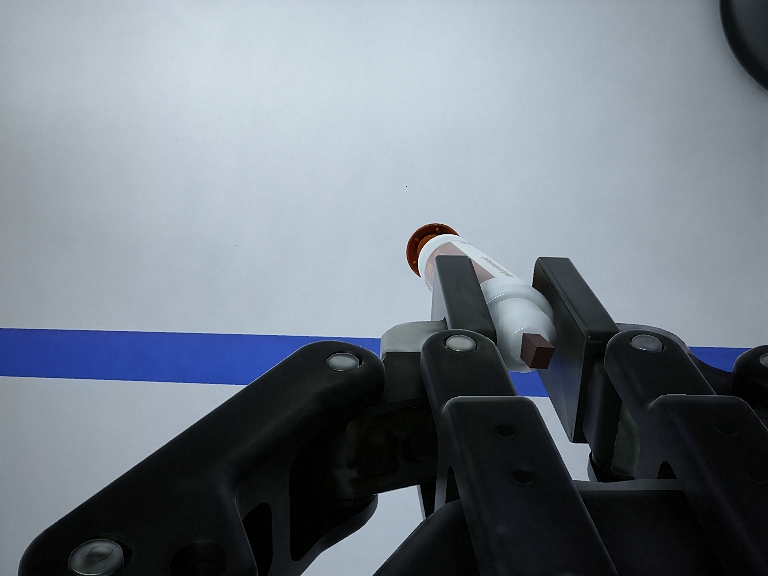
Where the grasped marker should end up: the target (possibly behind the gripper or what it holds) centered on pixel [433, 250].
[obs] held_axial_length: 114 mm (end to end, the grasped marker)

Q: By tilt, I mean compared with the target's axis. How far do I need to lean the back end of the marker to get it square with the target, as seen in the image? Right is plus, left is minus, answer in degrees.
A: -13°
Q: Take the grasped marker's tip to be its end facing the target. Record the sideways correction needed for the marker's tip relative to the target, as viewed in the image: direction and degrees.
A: Right, 13°
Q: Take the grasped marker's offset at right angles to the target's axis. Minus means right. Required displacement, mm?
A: 5 mm
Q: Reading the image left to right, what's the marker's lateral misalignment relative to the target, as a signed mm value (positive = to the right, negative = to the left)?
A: +5 mm
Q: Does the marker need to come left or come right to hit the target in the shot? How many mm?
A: Left, 5 mm
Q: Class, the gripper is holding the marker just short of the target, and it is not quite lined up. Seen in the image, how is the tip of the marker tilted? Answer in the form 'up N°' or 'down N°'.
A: up 13°
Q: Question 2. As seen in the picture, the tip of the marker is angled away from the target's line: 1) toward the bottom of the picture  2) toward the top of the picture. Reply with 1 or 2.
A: 2
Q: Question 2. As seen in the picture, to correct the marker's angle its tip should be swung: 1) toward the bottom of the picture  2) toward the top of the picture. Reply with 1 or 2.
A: 1
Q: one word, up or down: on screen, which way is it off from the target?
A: down
